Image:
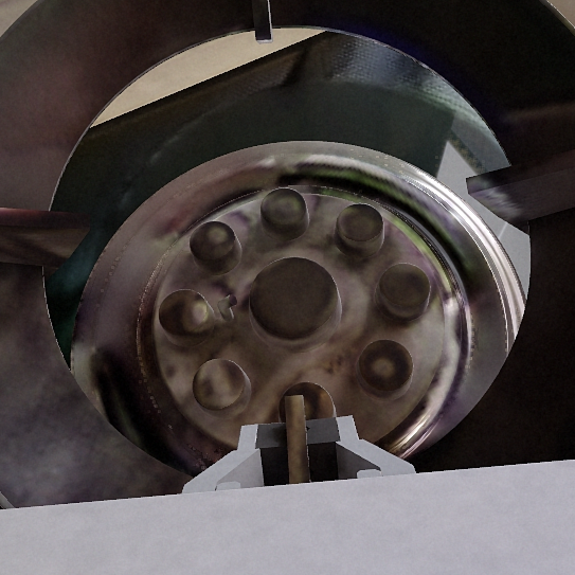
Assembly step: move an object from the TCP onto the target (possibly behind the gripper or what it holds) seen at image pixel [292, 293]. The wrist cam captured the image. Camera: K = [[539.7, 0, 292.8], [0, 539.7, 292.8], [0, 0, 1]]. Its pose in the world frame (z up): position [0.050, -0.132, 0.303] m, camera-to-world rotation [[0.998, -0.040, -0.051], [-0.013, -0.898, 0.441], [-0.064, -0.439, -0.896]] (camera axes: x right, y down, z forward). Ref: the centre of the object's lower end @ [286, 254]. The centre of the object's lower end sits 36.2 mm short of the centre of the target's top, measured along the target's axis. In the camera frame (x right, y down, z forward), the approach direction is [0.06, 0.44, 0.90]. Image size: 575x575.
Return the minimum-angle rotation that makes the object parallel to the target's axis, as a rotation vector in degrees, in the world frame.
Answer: [-14, -1, 0]
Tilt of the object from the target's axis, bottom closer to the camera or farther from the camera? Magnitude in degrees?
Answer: farther, 14 degrees
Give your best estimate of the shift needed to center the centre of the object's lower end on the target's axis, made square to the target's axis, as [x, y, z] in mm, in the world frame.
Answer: [0.3, 0.3, 0.0]
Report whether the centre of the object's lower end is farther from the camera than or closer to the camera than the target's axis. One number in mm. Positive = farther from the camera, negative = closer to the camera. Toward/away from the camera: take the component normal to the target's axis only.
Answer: -0.3
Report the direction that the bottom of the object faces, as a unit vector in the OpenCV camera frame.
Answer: [0.04, 0.22, 0.98]
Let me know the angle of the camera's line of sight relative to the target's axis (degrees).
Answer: 26 degrees
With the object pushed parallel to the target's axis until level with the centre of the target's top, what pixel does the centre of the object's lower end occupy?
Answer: [291, 294]
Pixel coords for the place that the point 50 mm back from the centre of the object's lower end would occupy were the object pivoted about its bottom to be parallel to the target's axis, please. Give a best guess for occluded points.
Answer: [274, 176]
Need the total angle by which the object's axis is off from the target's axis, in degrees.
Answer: 14 degrees
